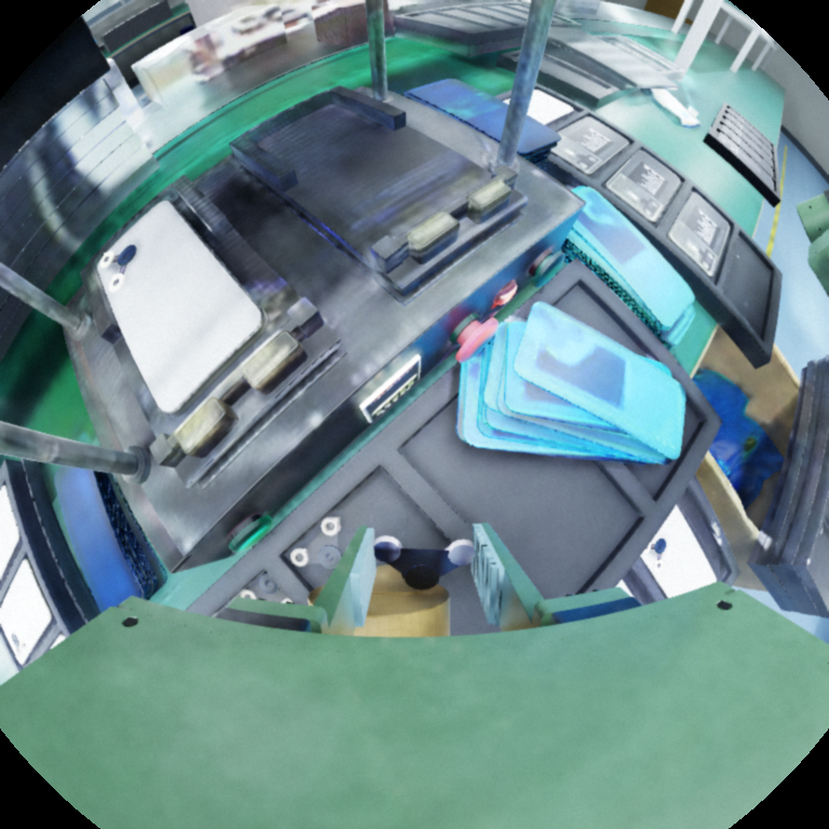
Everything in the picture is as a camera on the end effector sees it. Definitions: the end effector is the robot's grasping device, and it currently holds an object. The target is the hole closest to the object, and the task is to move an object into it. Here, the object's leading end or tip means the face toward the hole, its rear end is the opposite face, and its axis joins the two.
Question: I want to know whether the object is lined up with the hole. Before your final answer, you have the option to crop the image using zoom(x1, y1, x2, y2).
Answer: zoom(290, 440, 600, 750)
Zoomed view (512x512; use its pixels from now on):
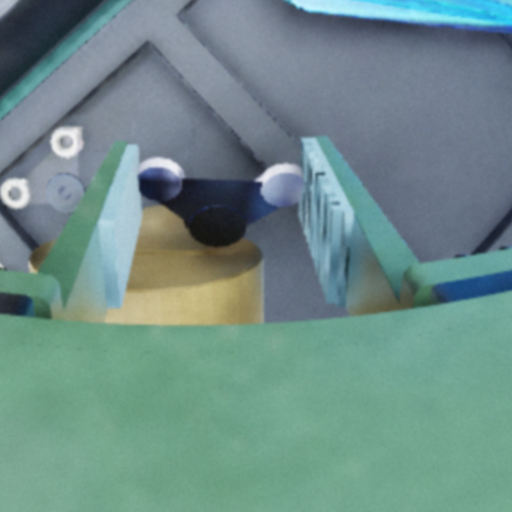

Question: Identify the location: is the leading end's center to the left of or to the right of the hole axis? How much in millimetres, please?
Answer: 21 mm right

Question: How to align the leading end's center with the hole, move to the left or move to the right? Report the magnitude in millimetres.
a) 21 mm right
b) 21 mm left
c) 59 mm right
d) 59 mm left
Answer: b

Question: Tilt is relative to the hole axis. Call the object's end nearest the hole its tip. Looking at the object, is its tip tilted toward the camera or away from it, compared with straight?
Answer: away

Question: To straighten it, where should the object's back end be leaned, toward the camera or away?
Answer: It should be leaned away from the camera.

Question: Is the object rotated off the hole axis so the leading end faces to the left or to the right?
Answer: left

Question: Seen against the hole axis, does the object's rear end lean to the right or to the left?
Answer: right

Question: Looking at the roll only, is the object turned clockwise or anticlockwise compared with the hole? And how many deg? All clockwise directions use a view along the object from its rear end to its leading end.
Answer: 0.0 degrees

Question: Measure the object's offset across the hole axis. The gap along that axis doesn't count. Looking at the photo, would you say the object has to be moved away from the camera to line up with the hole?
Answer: Yes

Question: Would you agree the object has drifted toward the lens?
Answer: Yes
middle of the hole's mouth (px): (145, 253)
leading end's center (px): (215, 246)
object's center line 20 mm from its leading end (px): (220, 195)
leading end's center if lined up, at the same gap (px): (145, 243)
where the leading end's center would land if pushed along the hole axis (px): (215, 256)
